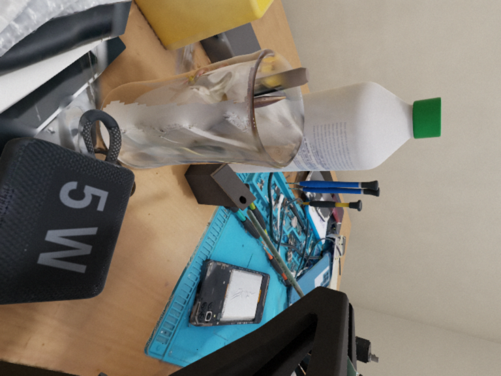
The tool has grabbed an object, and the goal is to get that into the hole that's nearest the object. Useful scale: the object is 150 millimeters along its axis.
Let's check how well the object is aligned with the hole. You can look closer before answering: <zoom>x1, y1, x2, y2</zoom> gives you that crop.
<zoom>190, 170, 290, 270</zoom>
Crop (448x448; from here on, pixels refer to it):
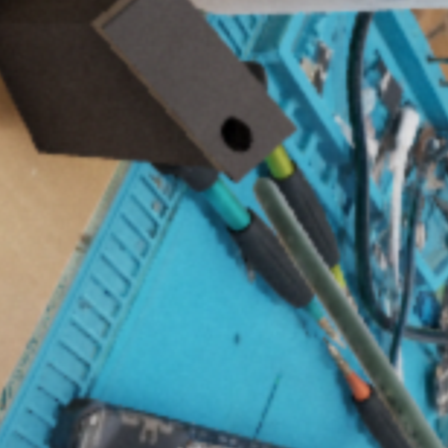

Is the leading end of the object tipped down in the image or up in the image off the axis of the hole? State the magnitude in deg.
14 degrees up

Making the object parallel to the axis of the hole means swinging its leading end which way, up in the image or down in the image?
down

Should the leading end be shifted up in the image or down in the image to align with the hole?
up

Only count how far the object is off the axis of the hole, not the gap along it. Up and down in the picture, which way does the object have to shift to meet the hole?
Up

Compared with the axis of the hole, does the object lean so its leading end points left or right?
left

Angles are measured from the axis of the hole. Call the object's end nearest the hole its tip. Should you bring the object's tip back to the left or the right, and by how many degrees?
The right, 2°

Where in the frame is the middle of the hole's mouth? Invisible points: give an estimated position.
(236, 135)

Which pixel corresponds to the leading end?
(262, 186)

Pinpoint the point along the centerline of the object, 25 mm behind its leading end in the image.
(299, 246)

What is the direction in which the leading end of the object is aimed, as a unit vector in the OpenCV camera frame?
[-0.25, -0.32, 0.91]

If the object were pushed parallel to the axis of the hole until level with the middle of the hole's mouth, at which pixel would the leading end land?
(231, 164)
